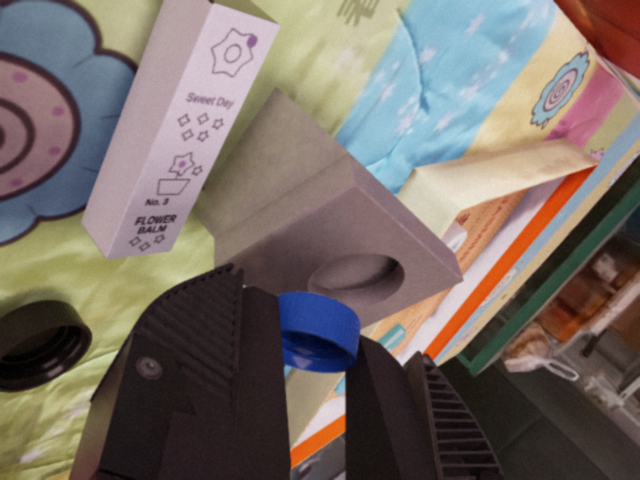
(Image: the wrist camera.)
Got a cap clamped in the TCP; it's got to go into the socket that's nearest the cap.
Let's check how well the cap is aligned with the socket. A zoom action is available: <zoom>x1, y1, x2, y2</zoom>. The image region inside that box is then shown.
<zoom>130, 130, 480, 480</zoom>
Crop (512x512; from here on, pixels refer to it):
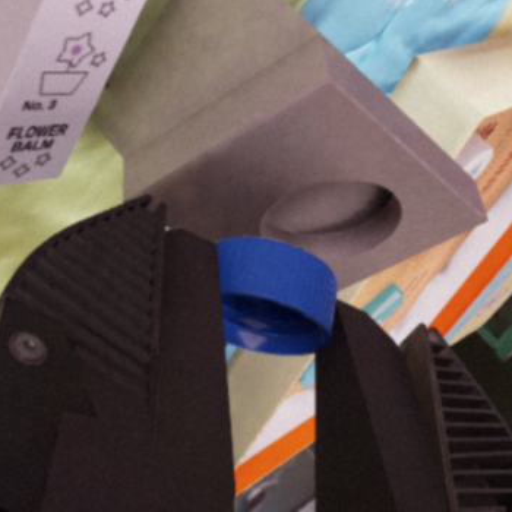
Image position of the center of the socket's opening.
(331,223)
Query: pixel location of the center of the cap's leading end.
(270,267)
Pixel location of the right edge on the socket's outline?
(401,212)
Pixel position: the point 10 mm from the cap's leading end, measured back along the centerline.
(260,308)
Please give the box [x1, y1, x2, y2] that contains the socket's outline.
[260, 179, 401, 261]
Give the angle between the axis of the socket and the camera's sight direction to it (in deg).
56°
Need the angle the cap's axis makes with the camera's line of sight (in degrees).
65°
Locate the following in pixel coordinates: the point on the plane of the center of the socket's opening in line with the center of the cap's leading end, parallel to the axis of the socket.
(265,224)
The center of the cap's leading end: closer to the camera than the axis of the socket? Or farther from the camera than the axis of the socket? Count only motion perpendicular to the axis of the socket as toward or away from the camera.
Closer
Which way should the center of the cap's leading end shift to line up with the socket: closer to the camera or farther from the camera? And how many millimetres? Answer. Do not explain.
Farther, 4 mm
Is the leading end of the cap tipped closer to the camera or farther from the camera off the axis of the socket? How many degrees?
Closer, 4°
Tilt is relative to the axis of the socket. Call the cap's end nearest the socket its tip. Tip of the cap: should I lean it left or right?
Left.
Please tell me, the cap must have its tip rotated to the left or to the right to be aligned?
To the left.
